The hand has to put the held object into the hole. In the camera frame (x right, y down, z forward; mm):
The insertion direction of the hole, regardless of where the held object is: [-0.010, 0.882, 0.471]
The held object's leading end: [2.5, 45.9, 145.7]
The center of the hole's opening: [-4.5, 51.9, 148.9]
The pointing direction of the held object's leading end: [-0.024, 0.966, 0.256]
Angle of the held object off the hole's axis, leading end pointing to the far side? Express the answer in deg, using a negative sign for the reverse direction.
-13
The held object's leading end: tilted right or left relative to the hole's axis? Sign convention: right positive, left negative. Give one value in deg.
-1
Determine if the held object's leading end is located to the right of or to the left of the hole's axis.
right
